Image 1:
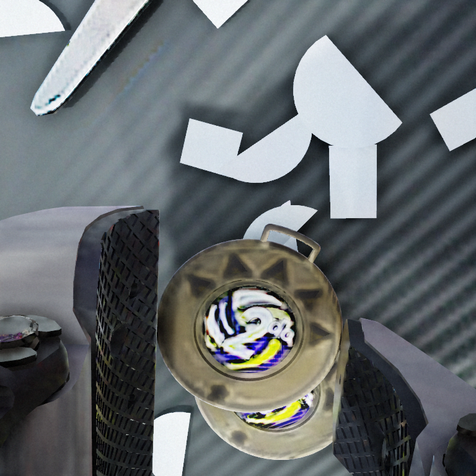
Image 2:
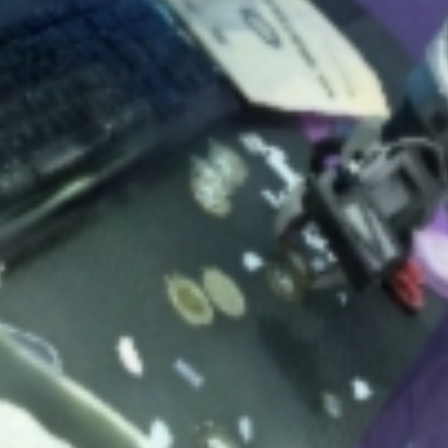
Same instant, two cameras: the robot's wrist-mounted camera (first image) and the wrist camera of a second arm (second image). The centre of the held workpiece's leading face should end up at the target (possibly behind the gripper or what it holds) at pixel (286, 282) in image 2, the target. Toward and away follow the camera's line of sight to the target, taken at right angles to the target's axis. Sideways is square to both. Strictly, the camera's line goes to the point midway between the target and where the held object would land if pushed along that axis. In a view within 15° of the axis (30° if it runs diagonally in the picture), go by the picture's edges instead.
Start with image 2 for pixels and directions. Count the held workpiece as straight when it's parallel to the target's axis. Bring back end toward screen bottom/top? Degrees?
Toward screen top, 8°

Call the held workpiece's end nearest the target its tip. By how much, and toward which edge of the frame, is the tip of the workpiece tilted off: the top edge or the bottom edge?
8° toward the top edge

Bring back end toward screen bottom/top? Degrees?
Toward screen top, 8°

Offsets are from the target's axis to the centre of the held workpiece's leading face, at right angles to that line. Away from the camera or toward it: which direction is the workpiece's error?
Away from the camera.

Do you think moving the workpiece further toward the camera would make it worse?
No

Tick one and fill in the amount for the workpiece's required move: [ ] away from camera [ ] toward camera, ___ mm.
Toward camera, 18.7 mm

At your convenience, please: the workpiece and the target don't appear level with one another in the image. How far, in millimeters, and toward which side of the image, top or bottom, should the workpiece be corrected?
Toward the bottom, 3.2 mm

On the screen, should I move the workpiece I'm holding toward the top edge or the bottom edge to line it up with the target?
bottom
